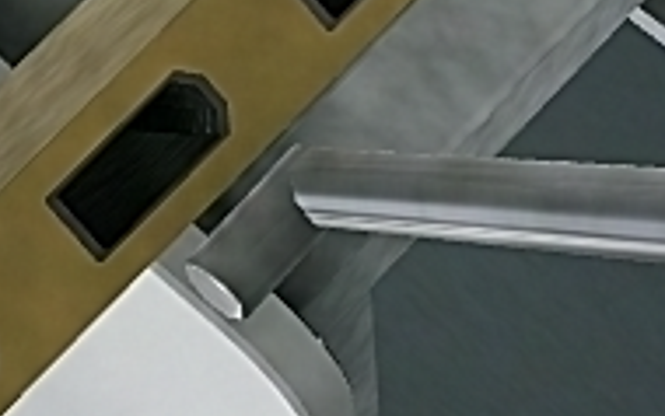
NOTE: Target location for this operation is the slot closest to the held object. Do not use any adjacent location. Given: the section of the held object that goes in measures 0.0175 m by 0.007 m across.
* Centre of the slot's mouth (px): (144, 160)
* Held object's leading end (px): (257, 224)
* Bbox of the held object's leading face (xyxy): [179, 148, 325, 308]
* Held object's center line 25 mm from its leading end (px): (394, 239)
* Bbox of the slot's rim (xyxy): [62, 82, 218, 249]
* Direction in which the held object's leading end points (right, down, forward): [-0.42, 0.06, 0.91]
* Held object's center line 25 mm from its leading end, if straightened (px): (369, 241)
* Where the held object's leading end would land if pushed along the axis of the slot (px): (179, 212)
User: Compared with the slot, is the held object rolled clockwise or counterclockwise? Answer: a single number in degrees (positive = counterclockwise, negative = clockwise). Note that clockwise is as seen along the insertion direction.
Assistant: 0
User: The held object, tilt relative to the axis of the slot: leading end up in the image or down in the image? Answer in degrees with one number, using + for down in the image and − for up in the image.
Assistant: 1
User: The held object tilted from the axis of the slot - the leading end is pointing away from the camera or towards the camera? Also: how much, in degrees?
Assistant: Towards, 5°
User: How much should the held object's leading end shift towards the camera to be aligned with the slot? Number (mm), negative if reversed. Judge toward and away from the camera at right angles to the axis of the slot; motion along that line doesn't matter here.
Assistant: 4.4
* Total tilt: 5°
